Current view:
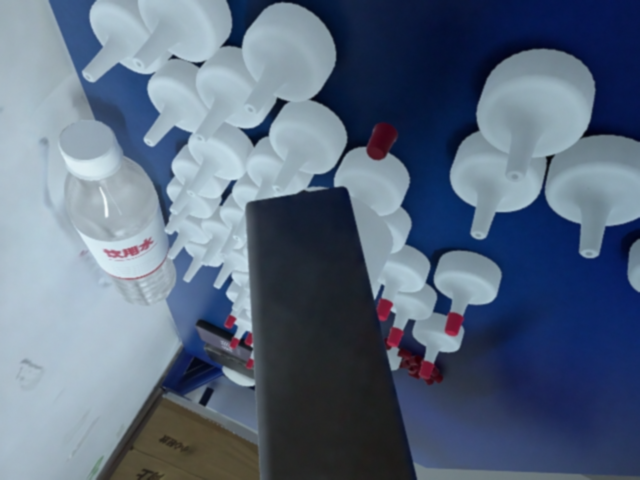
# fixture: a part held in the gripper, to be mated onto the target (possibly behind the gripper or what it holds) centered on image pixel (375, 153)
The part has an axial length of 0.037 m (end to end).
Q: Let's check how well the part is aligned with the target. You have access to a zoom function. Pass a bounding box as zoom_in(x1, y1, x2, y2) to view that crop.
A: zoom_in(260, 110, 440, 290)
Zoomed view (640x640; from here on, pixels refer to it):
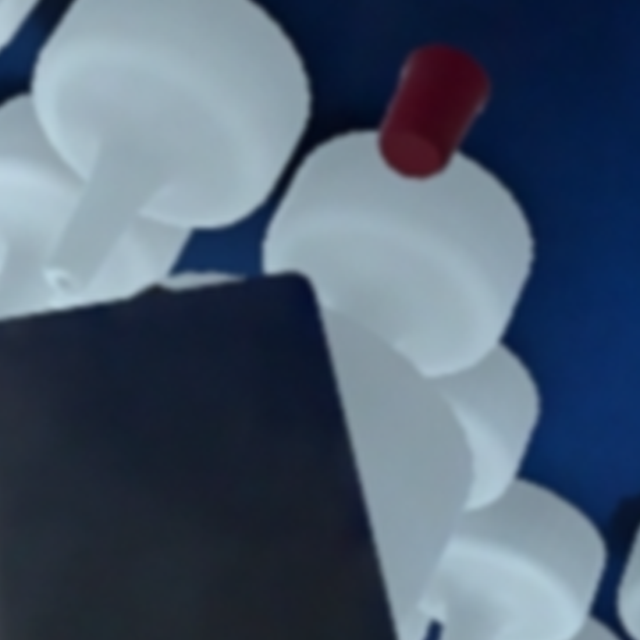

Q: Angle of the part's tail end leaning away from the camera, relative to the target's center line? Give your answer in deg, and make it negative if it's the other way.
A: +1

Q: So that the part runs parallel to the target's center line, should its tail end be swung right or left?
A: Right

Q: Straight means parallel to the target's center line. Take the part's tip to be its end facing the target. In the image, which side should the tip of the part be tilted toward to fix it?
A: Left

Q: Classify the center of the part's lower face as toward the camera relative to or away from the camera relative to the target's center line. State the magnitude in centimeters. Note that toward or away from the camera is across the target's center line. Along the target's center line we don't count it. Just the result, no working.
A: Away, 0.40 cm

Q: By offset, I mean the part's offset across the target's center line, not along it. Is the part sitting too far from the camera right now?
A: Yes

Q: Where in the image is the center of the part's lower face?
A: (290, 408)

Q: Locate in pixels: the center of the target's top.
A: (410, 156)

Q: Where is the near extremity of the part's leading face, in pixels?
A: (337, 309)

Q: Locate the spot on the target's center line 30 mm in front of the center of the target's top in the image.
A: (284, 417)

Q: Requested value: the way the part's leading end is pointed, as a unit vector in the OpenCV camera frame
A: [0.44, -0.78, 0.45]

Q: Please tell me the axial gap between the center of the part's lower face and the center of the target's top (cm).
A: 2.67 cm

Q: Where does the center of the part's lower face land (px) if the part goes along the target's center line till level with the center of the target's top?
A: (398, 183)
